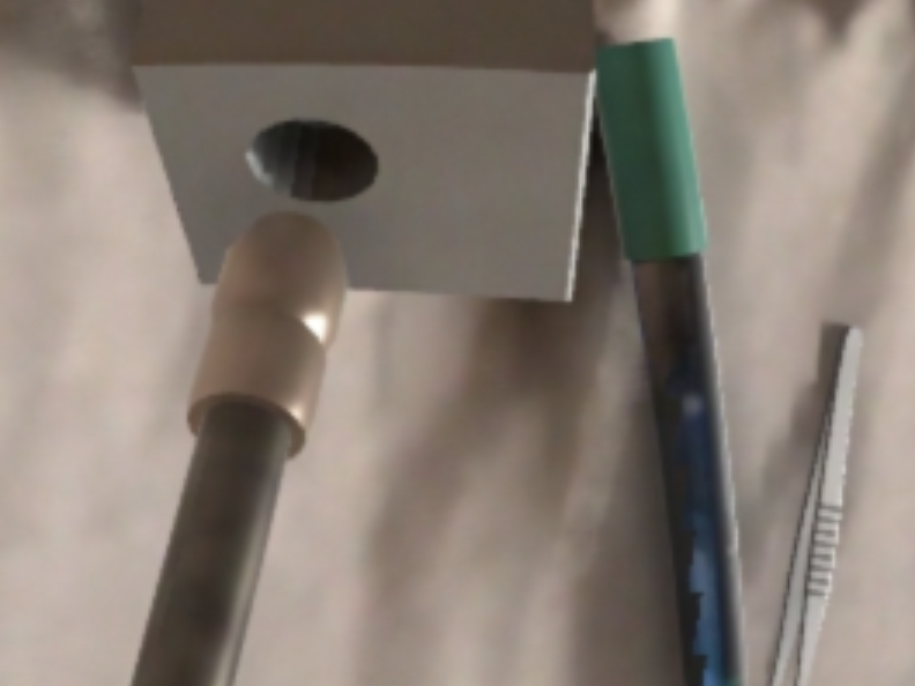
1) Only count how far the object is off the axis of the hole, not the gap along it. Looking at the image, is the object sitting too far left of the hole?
Yes
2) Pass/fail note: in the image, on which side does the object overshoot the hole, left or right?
Left
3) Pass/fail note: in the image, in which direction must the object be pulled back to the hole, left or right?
Right
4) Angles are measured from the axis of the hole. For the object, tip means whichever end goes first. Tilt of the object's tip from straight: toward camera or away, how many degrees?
Away, 7°
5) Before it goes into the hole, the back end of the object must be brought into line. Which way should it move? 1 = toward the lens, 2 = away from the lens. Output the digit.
2
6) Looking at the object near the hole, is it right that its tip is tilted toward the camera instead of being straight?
No
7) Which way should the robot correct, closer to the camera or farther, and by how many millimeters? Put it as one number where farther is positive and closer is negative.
-5 mm
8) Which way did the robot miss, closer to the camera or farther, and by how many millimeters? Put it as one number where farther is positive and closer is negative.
+5 mm
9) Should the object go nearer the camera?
Yes
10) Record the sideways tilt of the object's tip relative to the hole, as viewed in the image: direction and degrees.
Right, 4°
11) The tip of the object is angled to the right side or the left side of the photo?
It is angled to the right side.
